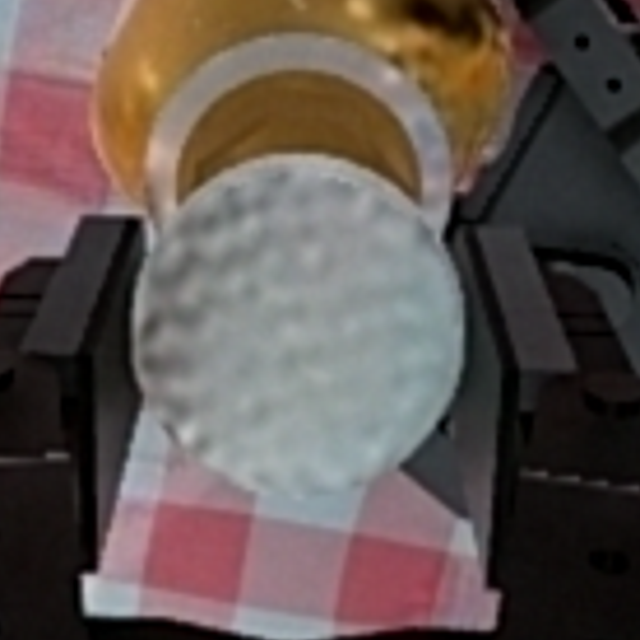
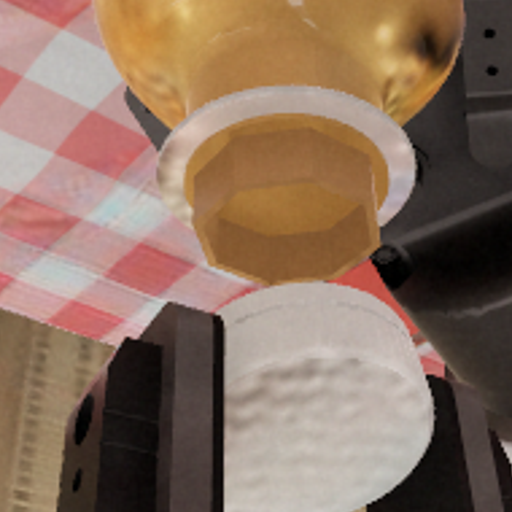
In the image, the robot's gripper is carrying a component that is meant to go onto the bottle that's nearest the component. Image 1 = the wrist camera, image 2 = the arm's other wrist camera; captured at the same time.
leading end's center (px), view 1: (298, 311)
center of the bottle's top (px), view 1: (297, 219)
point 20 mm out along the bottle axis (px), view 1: (296, 291)
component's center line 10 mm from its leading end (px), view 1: (297, 327)
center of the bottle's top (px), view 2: (288, 236)
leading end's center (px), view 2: (292, 376)
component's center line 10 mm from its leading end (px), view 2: (305, 428)
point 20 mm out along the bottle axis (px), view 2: (291, 347)
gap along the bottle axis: 25 mm
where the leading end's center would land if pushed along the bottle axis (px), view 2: (288, 237)
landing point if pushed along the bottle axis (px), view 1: (299, 221)
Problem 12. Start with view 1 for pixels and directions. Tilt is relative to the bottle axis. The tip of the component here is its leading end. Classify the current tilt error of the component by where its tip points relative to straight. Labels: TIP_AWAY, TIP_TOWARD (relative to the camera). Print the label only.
TIP_AWAY
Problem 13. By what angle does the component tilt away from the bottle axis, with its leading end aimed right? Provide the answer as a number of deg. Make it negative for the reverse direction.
0.2
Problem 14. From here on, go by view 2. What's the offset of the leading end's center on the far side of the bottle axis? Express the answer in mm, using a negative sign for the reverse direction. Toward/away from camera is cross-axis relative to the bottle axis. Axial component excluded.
0
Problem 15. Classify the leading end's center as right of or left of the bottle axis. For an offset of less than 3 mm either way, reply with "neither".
neither
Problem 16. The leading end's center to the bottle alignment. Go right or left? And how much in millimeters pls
0 mm
